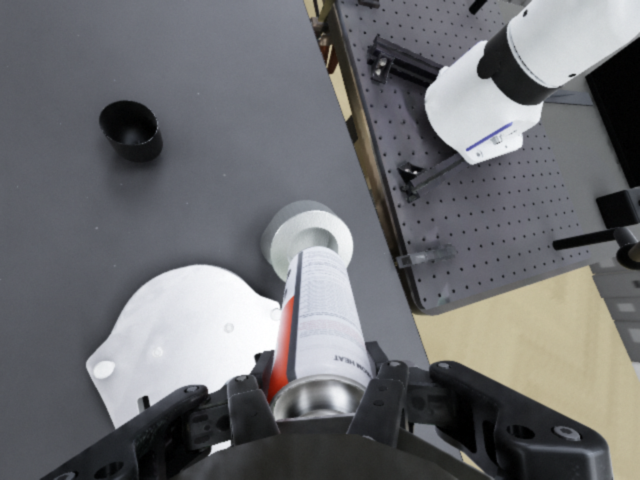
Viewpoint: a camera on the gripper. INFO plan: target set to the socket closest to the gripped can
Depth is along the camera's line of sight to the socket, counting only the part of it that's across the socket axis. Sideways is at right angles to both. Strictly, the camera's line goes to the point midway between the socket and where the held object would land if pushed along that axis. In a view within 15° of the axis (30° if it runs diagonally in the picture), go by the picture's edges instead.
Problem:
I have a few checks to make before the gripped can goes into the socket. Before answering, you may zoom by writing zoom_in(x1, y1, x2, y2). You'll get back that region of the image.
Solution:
zoom_in(140, 150, 470, 480)
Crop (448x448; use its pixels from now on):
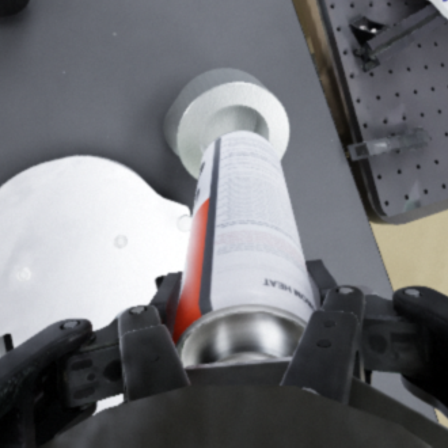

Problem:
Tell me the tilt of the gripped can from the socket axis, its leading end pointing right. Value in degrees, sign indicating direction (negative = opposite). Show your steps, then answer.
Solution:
Leading end at (240, 165)
50 mm back along its center line: (242, 208)
If it were straight, that would be at (261, 206)
The difference has a component of 17.5 px left
At about 1.82 px/mm, that's 17.5 / 1.82 = 9.6 mm
Its back end leans asin(9.6 / 50) = 11° that way, so its leading end points right
So: 11

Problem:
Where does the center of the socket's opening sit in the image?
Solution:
(235, 138)

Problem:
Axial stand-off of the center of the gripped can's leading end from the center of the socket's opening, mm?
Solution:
37.4 mm

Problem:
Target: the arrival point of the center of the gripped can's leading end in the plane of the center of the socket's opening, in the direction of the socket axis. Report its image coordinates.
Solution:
(229, 143)
